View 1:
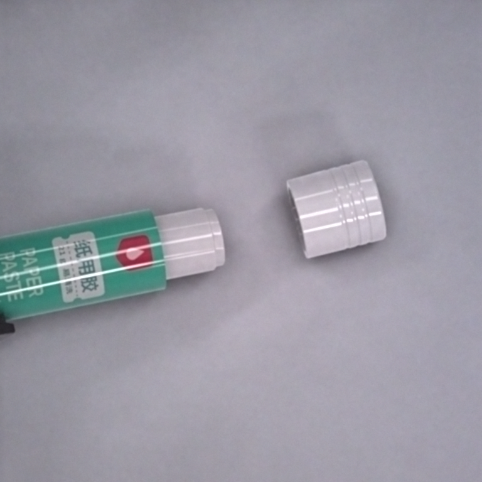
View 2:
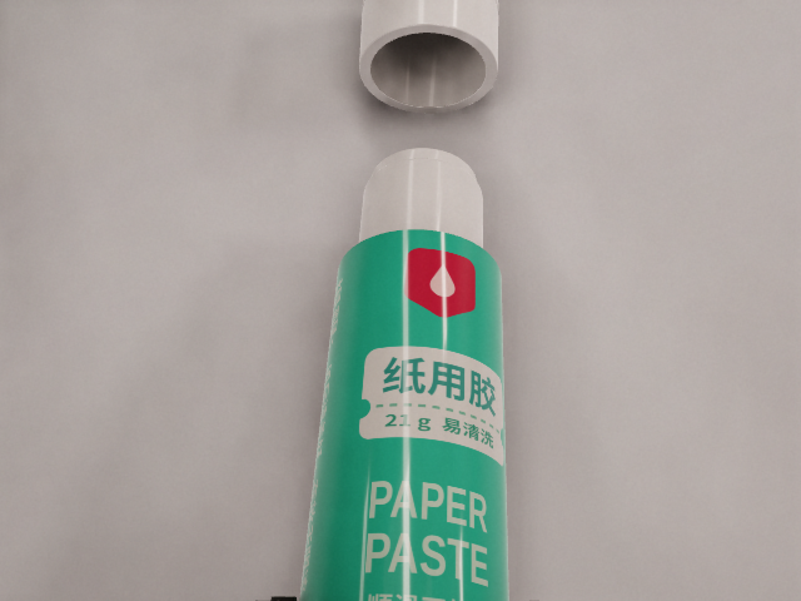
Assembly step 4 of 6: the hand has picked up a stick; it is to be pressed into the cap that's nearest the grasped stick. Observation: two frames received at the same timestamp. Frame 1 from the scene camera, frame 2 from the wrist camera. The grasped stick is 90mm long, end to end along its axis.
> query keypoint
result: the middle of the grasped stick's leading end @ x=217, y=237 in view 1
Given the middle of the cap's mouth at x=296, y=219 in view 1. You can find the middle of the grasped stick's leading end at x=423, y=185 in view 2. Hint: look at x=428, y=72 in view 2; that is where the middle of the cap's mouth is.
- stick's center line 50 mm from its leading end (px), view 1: x=56, y=268
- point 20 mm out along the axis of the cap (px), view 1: x=234, y=235
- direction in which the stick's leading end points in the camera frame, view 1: [0.96, -0.19, 0.20]
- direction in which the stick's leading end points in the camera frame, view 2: [0.05, -0.83, 0.55]
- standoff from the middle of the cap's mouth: 2.53 cm
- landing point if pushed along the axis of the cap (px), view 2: x=427, y=61
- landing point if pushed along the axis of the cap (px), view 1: x=296, y=216

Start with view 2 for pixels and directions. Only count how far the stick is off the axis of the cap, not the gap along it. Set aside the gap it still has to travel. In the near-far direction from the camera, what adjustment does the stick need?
Move it farther from the camera.

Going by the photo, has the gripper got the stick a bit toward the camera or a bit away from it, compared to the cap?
A bit toward the camera, 3.2 mm.

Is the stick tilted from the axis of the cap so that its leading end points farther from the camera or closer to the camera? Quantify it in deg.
farther, 11°

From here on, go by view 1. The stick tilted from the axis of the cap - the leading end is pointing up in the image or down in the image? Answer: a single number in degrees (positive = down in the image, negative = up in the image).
3

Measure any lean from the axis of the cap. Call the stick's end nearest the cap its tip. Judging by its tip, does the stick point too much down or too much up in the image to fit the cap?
down
